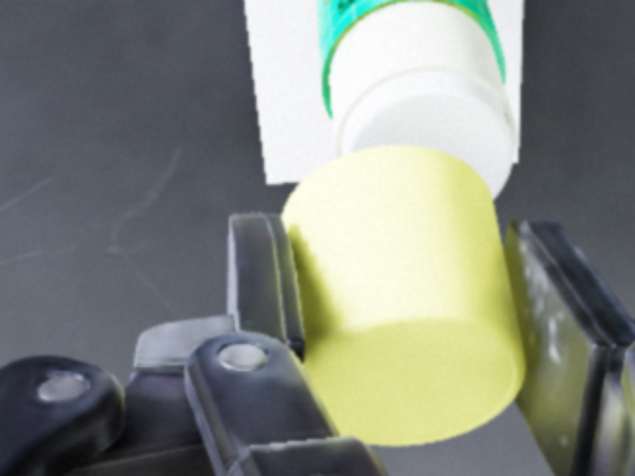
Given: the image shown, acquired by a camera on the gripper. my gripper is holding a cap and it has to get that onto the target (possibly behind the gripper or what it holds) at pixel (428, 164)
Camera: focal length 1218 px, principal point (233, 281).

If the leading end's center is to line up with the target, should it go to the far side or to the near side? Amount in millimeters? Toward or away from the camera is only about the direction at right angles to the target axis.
3.0 mm to the near side
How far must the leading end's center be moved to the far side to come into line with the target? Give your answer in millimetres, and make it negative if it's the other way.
-3.0
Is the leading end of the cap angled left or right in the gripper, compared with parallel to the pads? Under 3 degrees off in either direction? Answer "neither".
neither
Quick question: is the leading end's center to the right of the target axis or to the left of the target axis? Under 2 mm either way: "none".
Left
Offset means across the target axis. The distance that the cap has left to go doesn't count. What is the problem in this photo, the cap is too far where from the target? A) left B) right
A
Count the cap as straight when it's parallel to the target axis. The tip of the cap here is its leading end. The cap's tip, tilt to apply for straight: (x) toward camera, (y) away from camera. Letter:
y
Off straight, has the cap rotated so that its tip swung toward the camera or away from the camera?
Toward the camera
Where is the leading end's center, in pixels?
(386, 220)
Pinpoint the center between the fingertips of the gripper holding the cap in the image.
(387, 282)
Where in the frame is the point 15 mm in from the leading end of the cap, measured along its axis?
(397, 302)
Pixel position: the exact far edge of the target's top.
(438, 231)
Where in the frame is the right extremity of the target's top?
(514, 149)
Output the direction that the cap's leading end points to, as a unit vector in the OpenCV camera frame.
[-0.02, -0.77, 0.64]
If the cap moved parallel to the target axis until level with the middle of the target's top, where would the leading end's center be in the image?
(382, 188)
